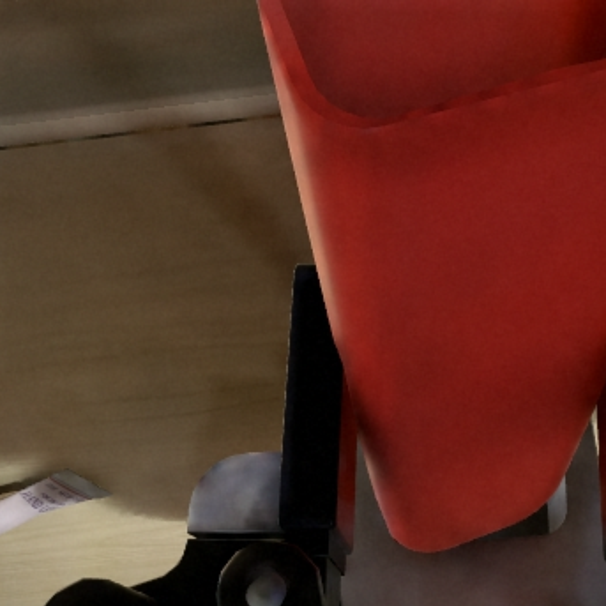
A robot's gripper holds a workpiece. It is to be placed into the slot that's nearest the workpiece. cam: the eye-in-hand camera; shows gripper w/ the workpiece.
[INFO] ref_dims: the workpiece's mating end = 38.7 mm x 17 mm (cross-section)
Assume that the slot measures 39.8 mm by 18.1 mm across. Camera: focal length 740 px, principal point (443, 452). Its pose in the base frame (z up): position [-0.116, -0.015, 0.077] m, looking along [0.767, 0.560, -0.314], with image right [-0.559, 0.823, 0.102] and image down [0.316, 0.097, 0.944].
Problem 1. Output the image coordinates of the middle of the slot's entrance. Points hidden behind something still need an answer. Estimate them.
(476, 499)
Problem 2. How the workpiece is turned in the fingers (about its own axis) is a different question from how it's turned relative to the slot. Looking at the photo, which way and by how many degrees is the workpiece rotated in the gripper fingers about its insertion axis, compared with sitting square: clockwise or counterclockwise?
counterclockwise, 22.2°
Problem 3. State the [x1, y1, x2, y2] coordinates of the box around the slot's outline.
[384, 455, 566, 545]
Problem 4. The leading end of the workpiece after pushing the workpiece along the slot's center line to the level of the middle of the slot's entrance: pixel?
(466, 514)
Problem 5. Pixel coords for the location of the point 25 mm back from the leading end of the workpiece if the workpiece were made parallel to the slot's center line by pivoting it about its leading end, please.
(469, 476)
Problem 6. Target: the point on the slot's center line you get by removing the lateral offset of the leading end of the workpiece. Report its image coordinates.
(477, 495)
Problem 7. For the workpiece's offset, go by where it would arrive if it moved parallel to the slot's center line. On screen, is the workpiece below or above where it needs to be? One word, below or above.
below
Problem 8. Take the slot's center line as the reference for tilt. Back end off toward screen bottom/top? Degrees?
Toward screen top, 9.5°
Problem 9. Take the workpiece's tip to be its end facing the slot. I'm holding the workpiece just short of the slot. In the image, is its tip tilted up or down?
Down
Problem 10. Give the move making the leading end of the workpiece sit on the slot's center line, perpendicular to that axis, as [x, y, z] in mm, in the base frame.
[-1.5, 2.1, -3.0]
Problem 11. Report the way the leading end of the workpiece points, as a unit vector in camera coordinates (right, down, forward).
[-0.01, 0.47, 0.88]
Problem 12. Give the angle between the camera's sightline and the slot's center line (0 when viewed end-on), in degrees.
14.8°
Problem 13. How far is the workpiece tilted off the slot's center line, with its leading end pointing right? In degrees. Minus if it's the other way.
-1.3
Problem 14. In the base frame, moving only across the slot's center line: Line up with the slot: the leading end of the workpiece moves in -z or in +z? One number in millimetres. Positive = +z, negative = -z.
-3
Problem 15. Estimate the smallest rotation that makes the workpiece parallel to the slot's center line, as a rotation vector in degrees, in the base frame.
[-5, 8, 2]
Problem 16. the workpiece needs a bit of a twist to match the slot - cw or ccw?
cw
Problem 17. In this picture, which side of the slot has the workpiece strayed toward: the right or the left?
It has strayed toward the left.
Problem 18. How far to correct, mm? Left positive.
-2 mm
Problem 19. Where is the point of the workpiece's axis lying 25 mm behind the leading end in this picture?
(472, 455)
